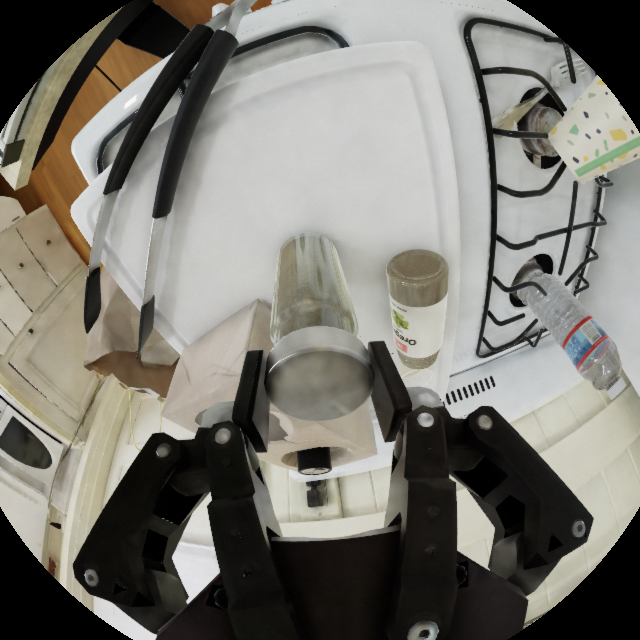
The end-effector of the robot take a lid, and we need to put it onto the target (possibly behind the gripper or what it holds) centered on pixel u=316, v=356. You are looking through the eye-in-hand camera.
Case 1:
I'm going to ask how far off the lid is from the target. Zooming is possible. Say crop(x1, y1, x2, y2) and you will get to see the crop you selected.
crop(200, 260, 370, 430)
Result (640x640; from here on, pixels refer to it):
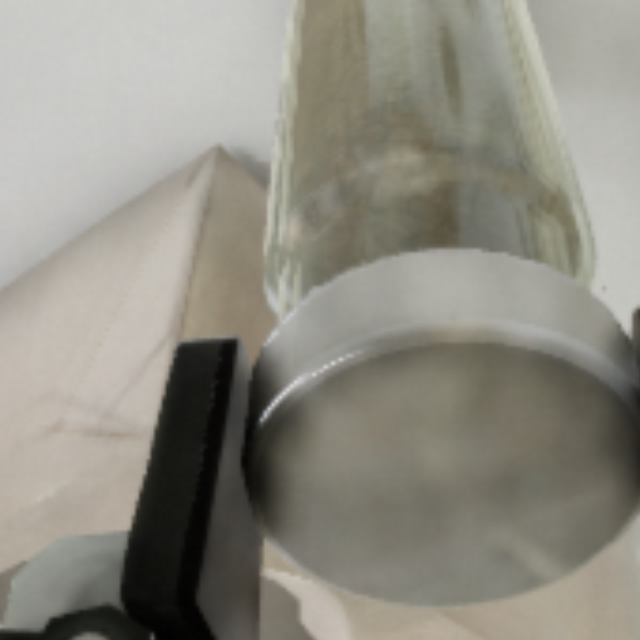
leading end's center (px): (445, 409)
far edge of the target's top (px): (448, 456)
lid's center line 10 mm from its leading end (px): (451, 473)
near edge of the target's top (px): (427, 245)
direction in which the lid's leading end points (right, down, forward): [-0.07, -0.54, 0.84]
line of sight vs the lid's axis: 43.6°
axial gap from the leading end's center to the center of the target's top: 6.5 mm
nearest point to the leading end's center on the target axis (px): (443, 408)
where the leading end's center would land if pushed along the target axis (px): (440, 365)
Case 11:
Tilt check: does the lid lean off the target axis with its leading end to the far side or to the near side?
far side
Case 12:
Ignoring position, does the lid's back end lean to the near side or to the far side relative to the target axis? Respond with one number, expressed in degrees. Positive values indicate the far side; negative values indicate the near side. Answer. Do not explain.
-9.5
